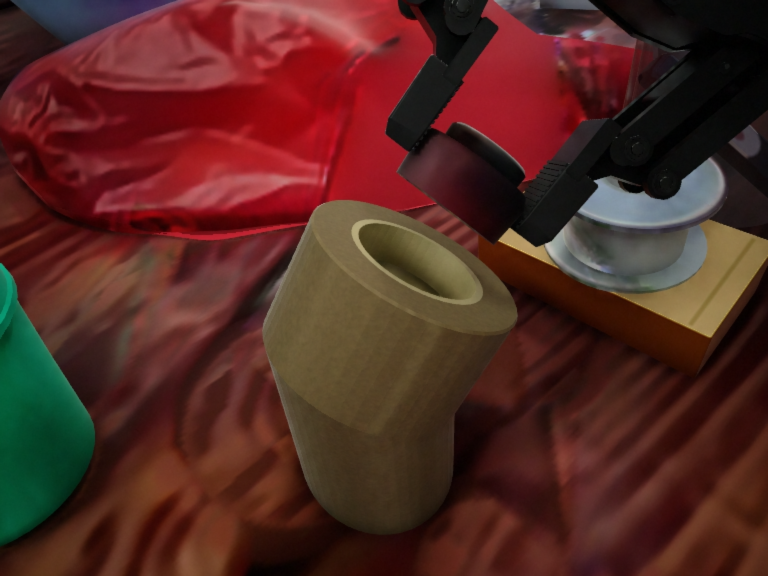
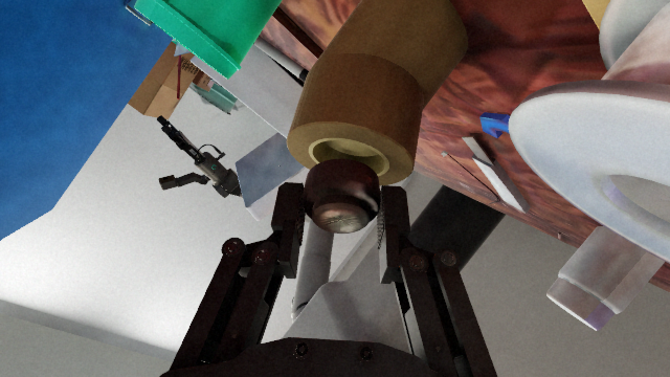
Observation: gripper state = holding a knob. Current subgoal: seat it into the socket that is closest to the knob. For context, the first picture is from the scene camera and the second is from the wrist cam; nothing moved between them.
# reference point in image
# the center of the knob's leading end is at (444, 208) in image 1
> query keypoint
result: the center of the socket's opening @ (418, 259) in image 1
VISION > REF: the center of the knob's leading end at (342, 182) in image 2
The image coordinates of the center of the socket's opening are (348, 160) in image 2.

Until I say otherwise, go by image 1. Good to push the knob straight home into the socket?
No. Tilt the knob's rear end 8° to the left and 16° toward the viewer, pivoting on its leading end. Move the knob 4.7 mm toward the viewer. Then slide it straight in.
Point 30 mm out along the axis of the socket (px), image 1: (481, 145)
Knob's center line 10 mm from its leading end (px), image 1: (471, 173)
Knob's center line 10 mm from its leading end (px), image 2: (341, 204)
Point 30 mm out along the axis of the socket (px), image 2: (332, 228)
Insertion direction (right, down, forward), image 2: [0.22, -0.91, 0.35]
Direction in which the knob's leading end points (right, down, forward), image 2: [0.06, -0.81, 0.59]
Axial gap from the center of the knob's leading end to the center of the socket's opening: 12.5 mm
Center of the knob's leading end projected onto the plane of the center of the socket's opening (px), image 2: (348, 155)
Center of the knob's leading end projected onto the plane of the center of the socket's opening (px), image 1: (420, 252)

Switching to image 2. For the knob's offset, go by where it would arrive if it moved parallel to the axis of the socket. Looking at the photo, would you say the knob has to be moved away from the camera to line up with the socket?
Yes

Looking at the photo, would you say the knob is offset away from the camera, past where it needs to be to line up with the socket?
No
